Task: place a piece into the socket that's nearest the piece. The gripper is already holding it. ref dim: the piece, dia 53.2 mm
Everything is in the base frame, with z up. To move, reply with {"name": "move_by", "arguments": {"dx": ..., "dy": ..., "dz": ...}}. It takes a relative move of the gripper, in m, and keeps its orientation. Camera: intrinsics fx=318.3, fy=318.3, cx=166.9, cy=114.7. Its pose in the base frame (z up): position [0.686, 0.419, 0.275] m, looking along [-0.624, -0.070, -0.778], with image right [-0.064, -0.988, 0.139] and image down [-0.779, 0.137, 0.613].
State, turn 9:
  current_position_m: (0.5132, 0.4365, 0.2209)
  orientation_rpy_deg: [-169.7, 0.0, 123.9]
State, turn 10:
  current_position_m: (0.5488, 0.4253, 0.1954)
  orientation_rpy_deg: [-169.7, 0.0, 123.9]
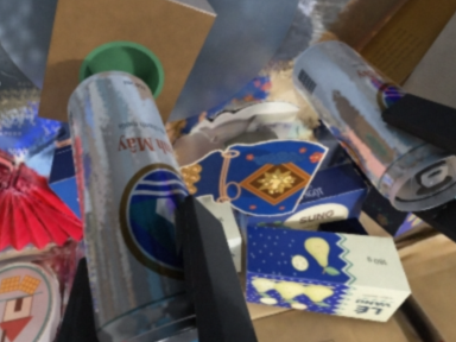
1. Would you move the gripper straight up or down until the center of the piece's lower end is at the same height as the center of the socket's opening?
{"name": "move_by", "arguments": {"dx": 0.0000, "dy": 0.0000, "dz": -0.0344}}
